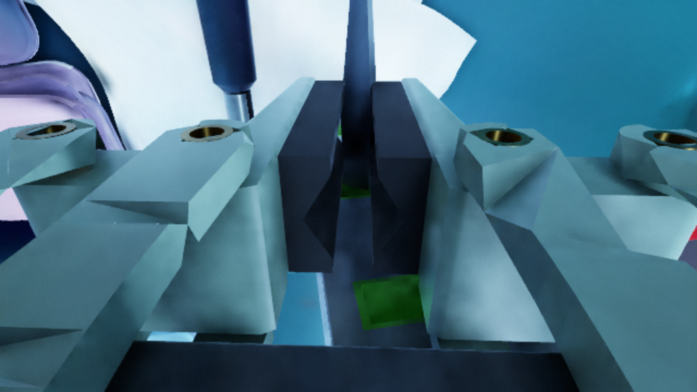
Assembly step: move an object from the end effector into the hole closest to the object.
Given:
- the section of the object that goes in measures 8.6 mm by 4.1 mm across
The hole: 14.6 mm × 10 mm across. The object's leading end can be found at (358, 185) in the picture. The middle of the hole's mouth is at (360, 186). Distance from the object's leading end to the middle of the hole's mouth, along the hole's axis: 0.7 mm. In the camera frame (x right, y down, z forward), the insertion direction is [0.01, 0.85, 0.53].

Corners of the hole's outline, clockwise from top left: (333, 180), (380, 176), (389, 193), (338, 197)
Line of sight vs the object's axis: 64°
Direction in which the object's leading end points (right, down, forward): [0.00, 0.89, 0.46]
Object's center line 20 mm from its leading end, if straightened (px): (359, 119)
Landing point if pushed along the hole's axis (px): (358, 187)
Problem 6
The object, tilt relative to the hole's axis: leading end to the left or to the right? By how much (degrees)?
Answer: 0°
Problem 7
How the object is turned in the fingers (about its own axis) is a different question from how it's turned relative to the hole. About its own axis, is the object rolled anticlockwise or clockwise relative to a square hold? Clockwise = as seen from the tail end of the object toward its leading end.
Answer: Clockwise
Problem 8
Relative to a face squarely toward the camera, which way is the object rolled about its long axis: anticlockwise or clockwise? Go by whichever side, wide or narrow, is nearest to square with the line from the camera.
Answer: Clockwise
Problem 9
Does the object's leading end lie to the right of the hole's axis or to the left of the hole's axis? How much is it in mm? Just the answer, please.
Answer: 1 mm left
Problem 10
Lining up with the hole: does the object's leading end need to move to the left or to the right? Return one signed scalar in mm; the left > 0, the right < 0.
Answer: -1
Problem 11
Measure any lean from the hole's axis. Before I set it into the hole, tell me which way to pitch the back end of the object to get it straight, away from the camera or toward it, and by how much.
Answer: Toward the camera by 5°
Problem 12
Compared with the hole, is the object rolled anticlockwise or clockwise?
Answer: Clockwise
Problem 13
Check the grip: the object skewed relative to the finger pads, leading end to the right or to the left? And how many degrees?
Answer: 0°
